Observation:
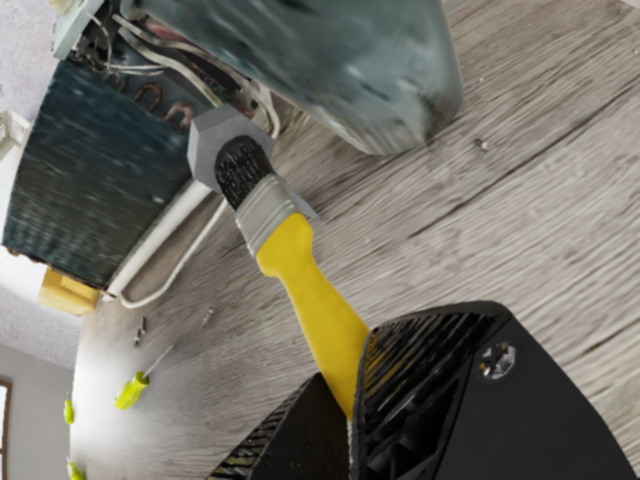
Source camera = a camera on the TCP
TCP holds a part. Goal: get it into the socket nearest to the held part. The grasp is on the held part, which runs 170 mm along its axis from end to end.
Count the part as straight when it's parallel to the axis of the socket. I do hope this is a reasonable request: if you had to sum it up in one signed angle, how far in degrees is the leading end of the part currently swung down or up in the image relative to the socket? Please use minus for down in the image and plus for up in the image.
+10.8°
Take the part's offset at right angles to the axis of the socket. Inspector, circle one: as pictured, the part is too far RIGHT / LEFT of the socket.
Left
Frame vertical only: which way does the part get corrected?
Toward the bottom
